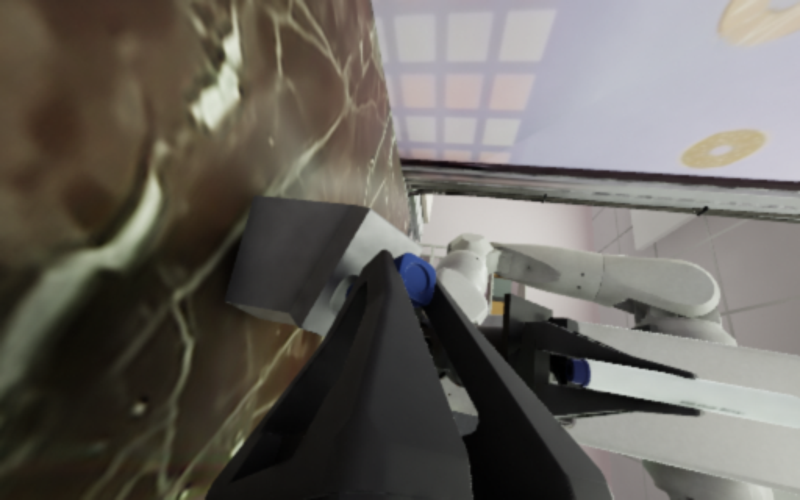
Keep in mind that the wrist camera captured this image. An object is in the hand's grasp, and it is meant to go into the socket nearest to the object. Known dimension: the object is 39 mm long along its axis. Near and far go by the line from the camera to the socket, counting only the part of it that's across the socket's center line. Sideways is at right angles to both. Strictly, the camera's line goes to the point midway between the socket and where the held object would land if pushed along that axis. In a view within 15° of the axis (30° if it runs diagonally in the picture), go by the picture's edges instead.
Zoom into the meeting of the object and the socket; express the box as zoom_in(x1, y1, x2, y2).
zoom_in(290, 220, 470, 400)
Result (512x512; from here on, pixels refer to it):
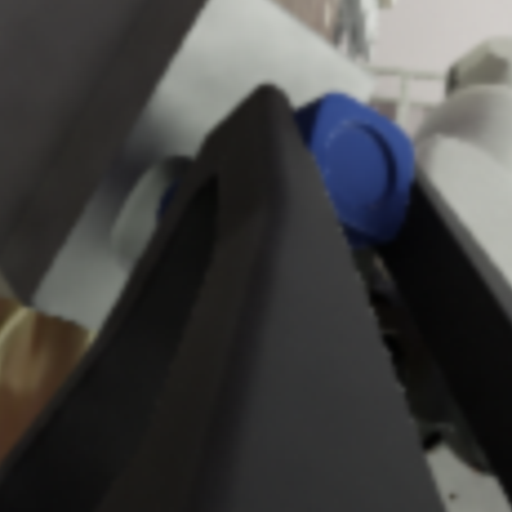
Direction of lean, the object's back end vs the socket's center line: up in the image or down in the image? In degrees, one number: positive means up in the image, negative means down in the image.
25
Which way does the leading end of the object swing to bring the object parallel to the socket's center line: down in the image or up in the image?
up
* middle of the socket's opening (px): (180, 224)
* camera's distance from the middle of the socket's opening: 13.6 cm
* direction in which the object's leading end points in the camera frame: [-0.58, 0.30, 0.75]
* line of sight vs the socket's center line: 34 degrees
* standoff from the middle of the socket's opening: 7 mm
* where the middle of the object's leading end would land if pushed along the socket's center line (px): (182, 207)
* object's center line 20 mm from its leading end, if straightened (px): (270, 273)
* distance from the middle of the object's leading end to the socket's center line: 3 mm
